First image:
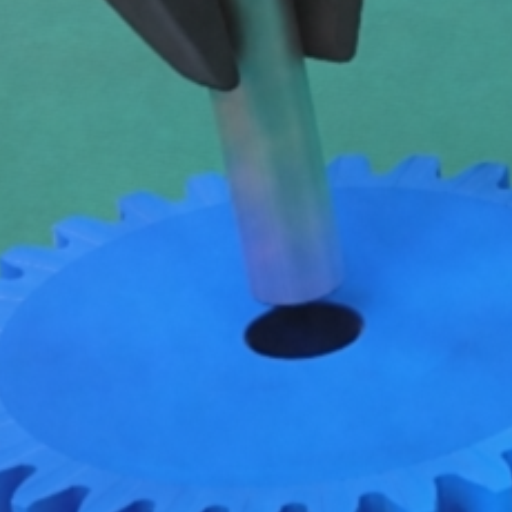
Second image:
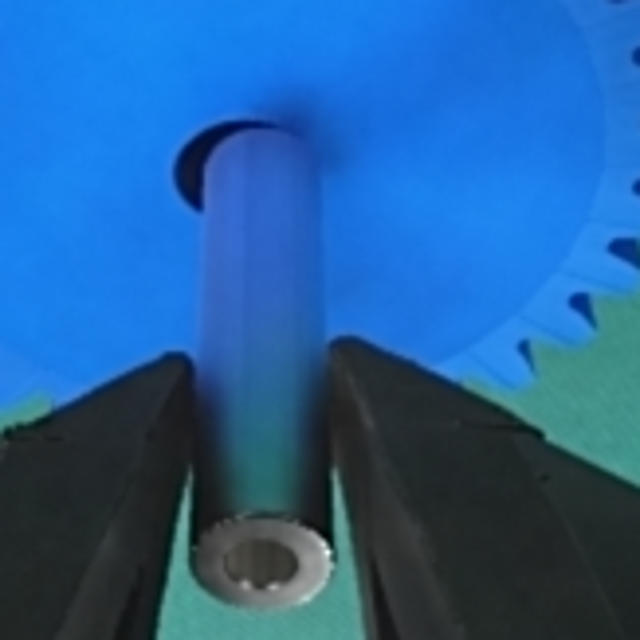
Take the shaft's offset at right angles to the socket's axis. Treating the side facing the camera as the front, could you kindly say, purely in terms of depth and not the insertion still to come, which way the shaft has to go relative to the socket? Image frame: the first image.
Toward the front

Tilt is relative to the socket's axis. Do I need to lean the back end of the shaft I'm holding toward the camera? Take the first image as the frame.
Yes.

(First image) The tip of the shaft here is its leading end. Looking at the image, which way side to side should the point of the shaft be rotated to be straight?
Left

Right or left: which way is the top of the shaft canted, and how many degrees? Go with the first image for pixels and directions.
Left, 3.8 degrees
